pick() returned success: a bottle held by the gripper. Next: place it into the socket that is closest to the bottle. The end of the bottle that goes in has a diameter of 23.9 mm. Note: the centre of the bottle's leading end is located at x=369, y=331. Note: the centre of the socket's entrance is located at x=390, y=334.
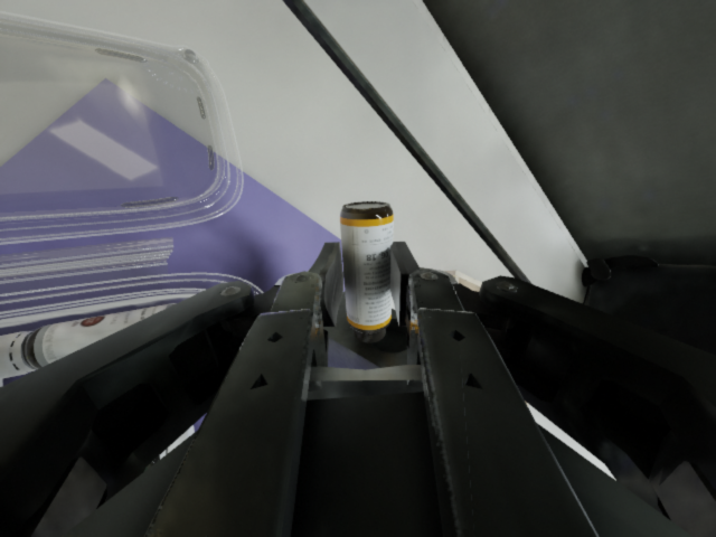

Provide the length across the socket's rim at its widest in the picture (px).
47 px

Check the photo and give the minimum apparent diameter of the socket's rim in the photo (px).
34 px

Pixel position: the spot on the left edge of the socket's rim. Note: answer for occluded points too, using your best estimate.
x=367, y=333

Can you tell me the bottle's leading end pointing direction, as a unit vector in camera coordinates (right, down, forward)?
[0.04, 0.91, 0.41]

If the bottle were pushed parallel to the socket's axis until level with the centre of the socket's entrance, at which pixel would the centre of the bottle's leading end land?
x=369, y=335

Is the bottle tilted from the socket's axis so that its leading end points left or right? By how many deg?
0 deg

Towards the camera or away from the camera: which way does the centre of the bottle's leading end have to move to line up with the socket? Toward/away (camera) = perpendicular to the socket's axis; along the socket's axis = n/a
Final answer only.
Away

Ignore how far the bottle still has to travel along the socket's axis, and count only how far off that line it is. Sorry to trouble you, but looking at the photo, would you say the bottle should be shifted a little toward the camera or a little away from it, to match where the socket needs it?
away

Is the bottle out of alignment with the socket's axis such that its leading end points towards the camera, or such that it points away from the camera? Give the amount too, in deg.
Towards, 5 deg

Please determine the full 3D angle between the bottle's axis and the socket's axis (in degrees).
5 deg
